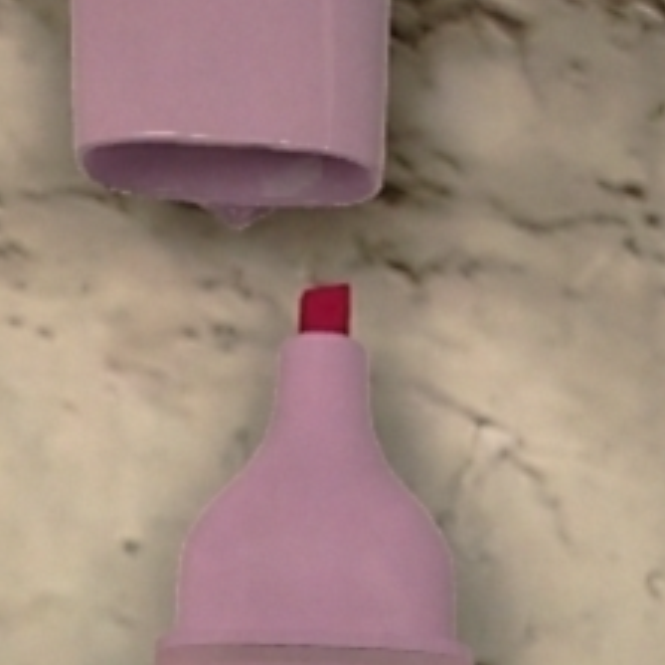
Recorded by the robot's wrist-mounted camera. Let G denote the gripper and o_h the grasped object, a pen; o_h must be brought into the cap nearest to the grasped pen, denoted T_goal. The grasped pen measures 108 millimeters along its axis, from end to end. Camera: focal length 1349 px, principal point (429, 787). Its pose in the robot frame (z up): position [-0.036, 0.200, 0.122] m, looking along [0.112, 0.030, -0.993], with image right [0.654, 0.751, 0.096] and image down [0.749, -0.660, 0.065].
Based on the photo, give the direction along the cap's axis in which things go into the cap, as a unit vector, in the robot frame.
[-0.74, 0.67, 0.05]
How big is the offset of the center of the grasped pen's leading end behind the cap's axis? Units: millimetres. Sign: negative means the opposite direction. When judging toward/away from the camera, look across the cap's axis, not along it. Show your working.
Leading end at (325, 282), cap at (232, 175)
Gap along the axis ≈ 7.2 mm
Pushed straight in, it lands at (327, 188)
Its miss has a component of 7.4 px away from the viewer
Scale that way ≈ 4.1 px/mm
Offset = 7.4 / 4.1 = 1.8 mm
Final answer: 1.8
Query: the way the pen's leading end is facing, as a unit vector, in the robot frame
[-0.72, 0.67, -0.16]
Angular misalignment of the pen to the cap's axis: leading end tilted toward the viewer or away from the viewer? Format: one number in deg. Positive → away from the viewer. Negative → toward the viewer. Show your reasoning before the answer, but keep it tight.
If it were straight, the pen would be seen about 76° from end-on
It's seen about 64° from end-on
Its back end leans 76 - 64 = 12° toward the viewer, so its leading end points away from the viewer
Final answer: 12
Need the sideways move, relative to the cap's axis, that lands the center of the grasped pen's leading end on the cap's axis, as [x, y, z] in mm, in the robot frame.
[-5.0, -5.6, 1.9]
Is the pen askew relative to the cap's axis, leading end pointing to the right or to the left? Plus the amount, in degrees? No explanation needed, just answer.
right, 1°
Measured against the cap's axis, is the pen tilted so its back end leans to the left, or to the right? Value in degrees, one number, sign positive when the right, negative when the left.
-1
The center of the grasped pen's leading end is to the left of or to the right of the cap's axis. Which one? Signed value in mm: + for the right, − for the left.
7.5
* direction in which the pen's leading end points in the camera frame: [0.02, -1.00, 0.10]
